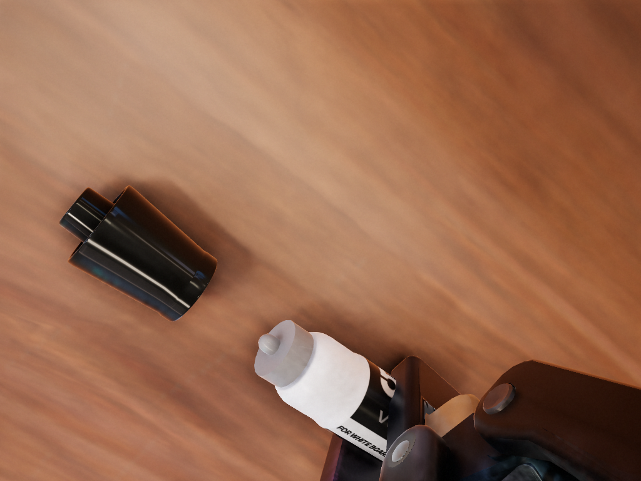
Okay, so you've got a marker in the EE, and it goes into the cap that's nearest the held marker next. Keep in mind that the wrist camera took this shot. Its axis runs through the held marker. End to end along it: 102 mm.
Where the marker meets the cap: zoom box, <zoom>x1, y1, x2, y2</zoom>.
<zoom>100, 141, 440, 481</zoom>
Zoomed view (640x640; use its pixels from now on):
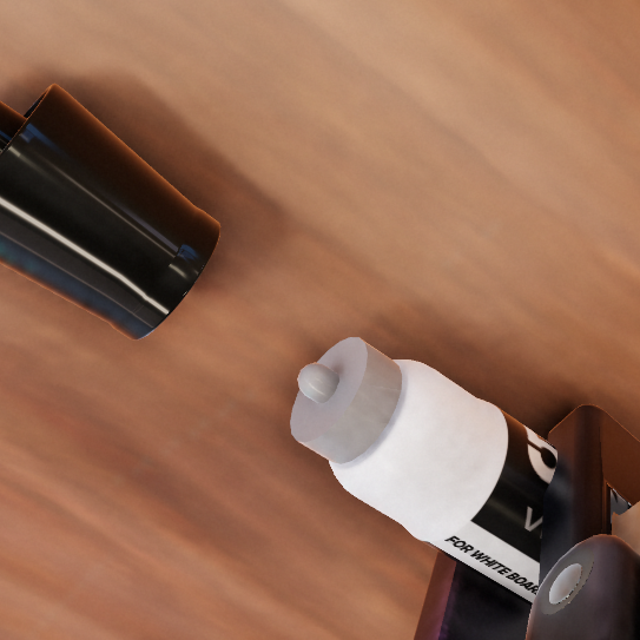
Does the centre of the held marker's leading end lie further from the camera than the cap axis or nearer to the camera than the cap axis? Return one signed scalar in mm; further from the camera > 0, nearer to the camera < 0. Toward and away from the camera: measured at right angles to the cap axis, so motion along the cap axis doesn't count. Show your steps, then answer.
Leading end at (301, 371), cap at (176, 281)
Gap along the axis ≈ 15.4 mm
Pushed straight in, it lands at (187, 290)
Its miss has a component of 14.3 px nearer to the camera
Scale that way ≈ 2.16 px/mm
Offset = 14.3 / 2.16 = 6.6 mm
So: -6.6
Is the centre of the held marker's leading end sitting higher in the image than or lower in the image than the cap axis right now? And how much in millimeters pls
0.1 mm lower
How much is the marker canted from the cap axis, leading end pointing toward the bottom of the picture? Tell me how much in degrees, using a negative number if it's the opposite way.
2
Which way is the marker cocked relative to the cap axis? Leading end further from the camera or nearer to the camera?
nearer
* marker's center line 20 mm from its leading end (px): (435, 457)
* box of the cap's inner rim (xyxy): [135, 228, 218, 335]
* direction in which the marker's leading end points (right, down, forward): [-0.73, -0.56, -0.40]
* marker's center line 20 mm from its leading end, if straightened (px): (436, 466)
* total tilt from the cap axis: 4°
